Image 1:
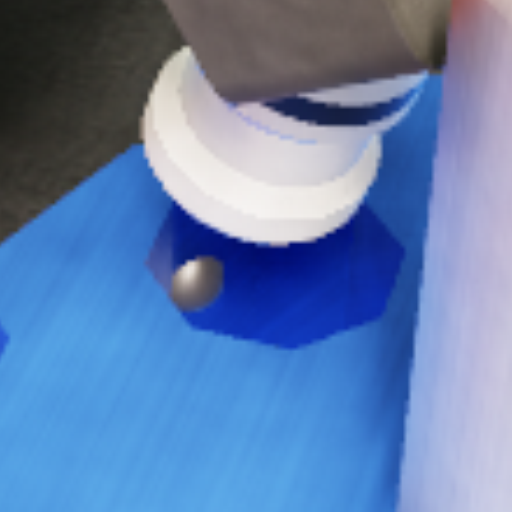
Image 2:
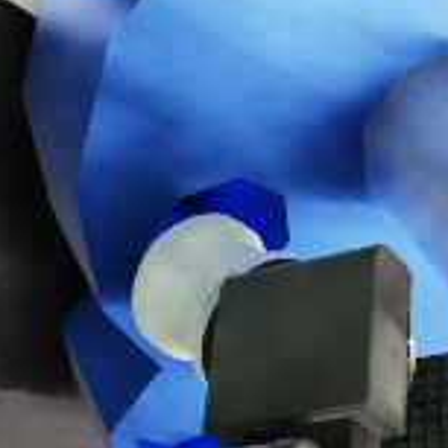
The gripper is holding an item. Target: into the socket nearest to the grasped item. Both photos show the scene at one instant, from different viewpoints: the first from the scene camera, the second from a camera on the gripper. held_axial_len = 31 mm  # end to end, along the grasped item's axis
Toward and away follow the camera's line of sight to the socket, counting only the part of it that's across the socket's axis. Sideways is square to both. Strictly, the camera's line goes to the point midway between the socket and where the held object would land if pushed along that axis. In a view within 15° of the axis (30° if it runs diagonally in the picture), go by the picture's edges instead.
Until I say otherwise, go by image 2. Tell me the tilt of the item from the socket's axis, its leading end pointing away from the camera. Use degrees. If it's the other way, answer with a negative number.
4

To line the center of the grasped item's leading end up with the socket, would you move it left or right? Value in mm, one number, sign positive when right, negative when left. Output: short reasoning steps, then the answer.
Leading end at (188, 277), socket at (220, 242)
Gap along the axis ≈ 4.9 mm
Pushed straight in, it lands at (175, 253)
Its miss has a component of 44.9 px left
Scale that way ≈ 7.97 px/mm
Offset = 44.9 / 7.97 = 5.6 mm
Answer: 5.6

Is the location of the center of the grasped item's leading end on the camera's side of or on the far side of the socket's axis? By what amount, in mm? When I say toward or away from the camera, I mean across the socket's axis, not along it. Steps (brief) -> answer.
Image 2: leading end at (188, 277), socket at (220, 242)
Image 1: leading end at (251, 159), socket at (276, 257)
Let g be the gap along the axis, d the offset away from image 2's camera, and s the offset to the right in image 2
s ≈ -5.6 mm
In image 2 it looks 1.5 mm out along the axis: 0.7 g + 0.72 d + 0.02 s = 1.5
In image 1 it looks 7.4 mm out along the axis: 0.73 g - 0.5 d - 0.46 s = 7.4
Solving: g = 4.9 mm, d = -2.5 mm
Answer: camera's side, 2.5 mm
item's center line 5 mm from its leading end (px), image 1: (269, 119)
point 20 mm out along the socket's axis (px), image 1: (288, 53)
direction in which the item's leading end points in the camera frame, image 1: [-0.32, 0.62, 0.72]
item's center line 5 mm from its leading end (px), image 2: (212, 293)
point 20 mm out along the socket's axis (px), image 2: (285, 344)
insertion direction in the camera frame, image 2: [-0.42, -0.54, 0.73]
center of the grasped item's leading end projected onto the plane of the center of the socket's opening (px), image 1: (248, 206)

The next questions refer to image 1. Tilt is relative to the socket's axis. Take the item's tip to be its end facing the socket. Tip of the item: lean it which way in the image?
Right

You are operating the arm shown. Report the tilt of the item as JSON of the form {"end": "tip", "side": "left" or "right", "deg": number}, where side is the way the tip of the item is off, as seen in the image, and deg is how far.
{"end": "tip", "side": "left", "deg": 15}
